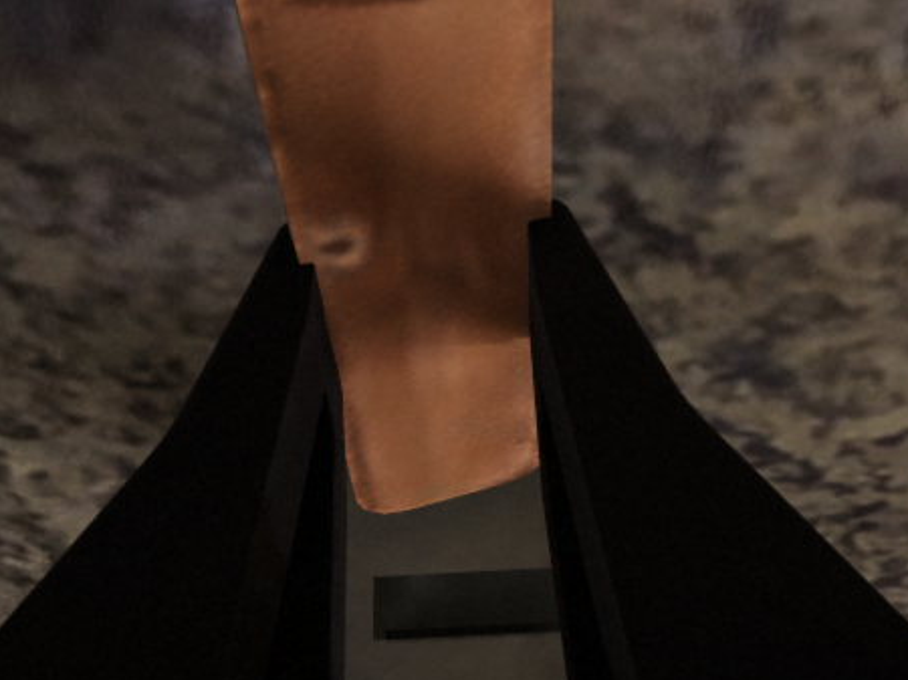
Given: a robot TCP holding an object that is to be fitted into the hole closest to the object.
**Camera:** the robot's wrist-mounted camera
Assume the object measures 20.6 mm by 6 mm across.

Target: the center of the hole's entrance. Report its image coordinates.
(468, 603)
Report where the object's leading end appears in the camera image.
(448, 472)
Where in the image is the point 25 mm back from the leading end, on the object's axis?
(433, 345)
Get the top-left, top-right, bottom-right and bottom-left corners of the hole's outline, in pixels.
(373, 576), (562, 566), (567, 631), (373, 640)
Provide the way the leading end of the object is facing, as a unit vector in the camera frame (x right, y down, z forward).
[0.09, 0.50, 0.86]
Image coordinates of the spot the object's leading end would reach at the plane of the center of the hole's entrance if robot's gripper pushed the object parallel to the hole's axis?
(466, 606)
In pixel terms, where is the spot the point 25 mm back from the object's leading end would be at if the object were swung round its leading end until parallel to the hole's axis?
(430, 327)
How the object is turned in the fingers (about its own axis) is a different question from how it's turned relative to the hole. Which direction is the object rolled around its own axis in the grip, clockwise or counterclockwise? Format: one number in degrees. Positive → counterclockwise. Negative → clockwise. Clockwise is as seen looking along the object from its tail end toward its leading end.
+13
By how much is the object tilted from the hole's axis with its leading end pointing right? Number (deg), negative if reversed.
0
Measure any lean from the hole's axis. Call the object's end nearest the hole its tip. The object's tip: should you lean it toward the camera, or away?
toward
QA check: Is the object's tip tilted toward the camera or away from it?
The tip is tilted 5° away from the camera.
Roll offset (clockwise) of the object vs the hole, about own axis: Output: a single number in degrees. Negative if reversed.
-14
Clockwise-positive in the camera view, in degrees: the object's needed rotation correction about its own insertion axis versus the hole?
14°
